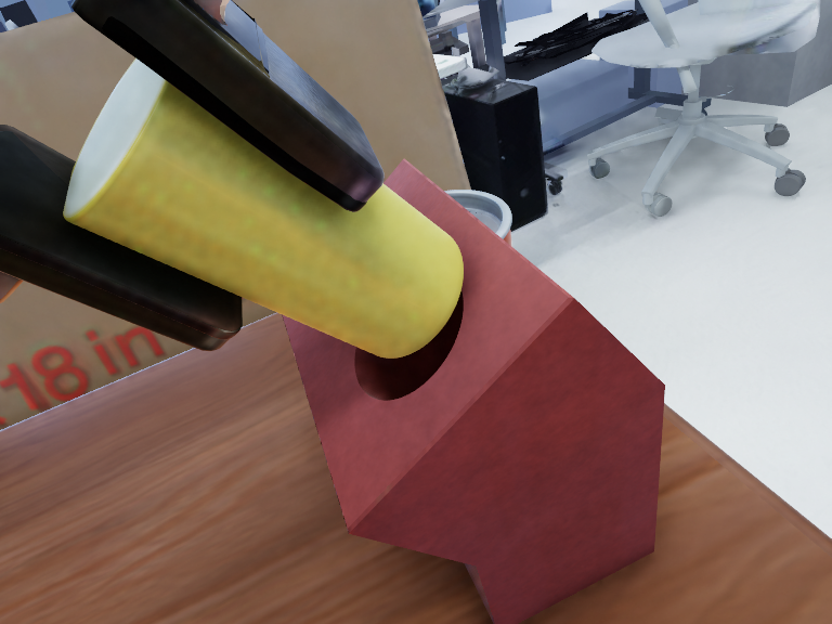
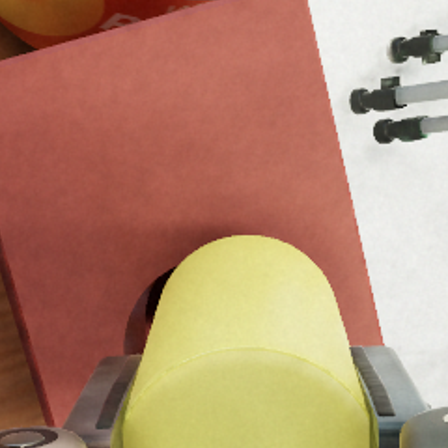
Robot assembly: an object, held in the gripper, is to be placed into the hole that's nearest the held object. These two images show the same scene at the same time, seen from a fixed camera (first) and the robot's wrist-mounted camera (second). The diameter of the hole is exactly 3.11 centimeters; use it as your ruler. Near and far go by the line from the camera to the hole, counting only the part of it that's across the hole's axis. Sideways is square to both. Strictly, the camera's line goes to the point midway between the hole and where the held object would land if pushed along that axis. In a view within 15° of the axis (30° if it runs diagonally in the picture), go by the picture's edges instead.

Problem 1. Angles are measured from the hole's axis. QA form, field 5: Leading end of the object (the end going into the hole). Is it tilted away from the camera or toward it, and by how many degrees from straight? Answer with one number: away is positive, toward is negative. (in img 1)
7°
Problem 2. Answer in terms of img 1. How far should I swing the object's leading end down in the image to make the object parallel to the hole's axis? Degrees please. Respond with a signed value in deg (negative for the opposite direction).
3
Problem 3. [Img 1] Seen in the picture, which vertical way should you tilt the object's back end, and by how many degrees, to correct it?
Up, 3°
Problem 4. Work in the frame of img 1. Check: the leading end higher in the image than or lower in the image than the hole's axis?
higher
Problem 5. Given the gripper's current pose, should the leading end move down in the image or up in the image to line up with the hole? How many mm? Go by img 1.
7 mm down
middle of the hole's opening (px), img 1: [405, 330]
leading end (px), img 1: [406, 291]
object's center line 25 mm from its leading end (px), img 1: [315, 237]
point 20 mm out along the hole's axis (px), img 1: [333, 285]
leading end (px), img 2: [247, 324]
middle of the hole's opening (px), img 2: [215, 350]
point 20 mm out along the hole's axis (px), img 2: [210, 373]
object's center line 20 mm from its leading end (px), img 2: [246, 362]
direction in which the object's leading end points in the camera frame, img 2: [0.06, -0.34, 0.94]
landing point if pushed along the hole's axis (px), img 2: [247, 320]
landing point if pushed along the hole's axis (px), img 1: [418, 300]
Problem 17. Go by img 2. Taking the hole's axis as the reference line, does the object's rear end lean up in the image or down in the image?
down
